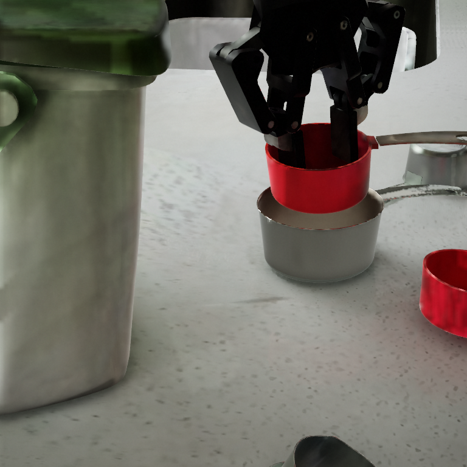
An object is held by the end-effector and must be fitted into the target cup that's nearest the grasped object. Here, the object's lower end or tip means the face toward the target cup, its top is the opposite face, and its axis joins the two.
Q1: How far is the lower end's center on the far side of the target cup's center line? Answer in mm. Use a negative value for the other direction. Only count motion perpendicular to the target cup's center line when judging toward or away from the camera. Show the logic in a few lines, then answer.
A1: Lower end at (319, 191), target cup at (320, 202)
Gap along the axis ≈ 7.6 mm
Pushed straight in, it lands at (319, 201)
Its miss has a component of 0.6 px farther from the camera
Scale that way ≈ 0.63 px/mm
Offset = 0.6 / 0.63 = 1.0 mm
=> 1.0

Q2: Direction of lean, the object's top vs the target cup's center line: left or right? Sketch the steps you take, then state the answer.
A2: Lower end at (319, 191)
30 mm back along its center line: (319, 153)
If it were straight, that would be at (320, 152)
The difference has a component of 1.6 px left
At about 1.47 px/mm, that's 1.6 / 1.47 = 1.1 mm
Its top leans asin(1.1 / 30) = 2° that way, so its lower end points right
=> left

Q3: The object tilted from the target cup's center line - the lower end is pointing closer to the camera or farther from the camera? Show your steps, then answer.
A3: If it were straight, the object would be seen about 65° from end-on
It's seen about 61° from end-on
Its top leans 65 - 61 = 4° closer to the camera, so its lower end points farther from the camera
=> farther
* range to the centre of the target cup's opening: 66.9 cm
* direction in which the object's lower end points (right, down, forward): [0.07, 0.85, 0.52]
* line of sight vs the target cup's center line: 64°
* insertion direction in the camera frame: [0.03, 0.88, 0.47]
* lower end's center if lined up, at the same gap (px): (320, 192)
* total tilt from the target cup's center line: 4°
